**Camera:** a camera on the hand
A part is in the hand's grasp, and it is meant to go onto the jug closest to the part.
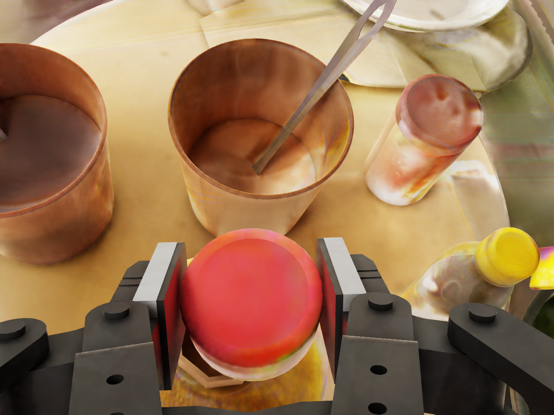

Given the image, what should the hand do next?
Swing the part's upper end 6 degrees right and 2 degrees toward the bottom of the picture, pivoting on its lower end. Move the part 7.6 mm left. Then slide it straight on.
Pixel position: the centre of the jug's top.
(222, 333)
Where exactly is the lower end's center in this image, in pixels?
(253, 315)
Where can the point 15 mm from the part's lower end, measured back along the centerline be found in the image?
(252, 299)
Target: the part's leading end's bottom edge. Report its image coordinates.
(252, 382)
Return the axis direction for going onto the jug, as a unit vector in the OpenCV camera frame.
[-0.13, 0.40, 0.91]
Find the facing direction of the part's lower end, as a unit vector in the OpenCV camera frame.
[-0.02, 0.44, 0.90]
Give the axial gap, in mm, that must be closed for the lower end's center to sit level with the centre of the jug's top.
Hard to tell when looking along the axis: about 9 to 29 mm. A side view would help.
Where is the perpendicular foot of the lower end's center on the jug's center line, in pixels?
(225, 317)
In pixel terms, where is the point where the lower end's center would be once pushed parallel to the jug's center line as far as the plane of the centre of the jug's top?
(247, 331)
